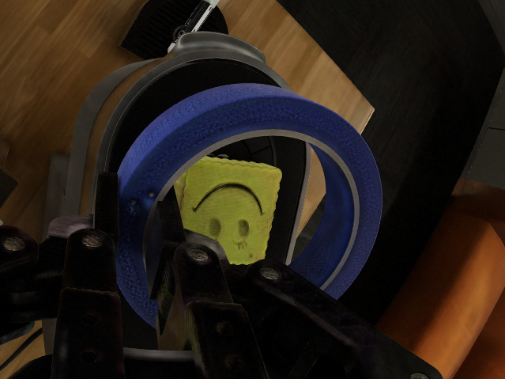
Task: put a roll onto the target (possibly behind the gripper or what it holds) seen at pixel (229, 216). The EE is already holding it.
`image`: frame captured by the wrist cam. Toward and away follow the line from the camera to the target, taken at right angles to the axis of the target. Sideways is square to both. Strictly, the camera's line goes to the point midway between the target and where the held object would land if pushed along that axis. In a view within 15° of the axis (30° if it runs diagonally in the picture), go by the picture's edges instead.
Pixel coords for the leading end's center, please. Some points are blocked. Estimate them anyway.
(239, 211)
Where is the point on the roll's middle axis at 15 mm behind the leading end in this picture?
(251, 229)
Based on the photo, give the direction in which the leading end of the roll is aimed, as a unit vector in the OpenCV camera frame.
[-0.17, -0.26, 0.95]
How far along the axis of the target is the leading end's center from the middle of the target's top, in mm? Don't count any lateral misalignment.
24.5 mm
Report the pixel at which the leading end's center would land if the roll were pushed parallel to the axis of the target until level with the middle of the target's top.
(214, 196)
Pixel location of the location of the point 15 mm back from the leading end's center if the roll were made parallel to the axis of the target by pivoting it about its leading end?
(258, 222)
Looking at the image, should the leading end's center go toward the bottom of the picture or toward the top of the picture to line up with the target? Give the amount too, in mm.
4.1 mm down
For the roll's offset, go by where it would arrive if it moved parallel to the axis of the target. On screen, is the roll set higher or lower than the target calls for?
higher
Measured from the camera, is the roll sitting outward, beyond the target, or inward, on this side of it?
Inward
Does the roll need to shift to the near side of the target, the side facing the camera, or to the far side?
far
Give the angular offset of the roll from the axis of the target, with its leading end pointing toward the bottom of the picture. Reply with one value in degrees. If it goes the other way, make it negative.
-13.7
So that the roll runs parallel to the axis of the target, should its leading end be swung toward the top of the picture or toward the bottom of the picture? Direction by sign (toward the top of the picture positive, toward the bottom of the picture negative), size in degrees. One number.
-13.7
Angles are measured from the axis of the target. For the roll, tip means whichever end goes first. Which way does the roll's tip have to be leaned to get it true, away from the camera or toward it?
Toward
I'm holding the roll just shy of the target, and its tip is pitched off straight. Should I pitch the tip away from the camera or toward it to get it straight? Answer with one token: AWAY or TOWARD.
TOWARD
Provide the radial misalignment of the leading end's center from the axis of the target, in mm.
13.0
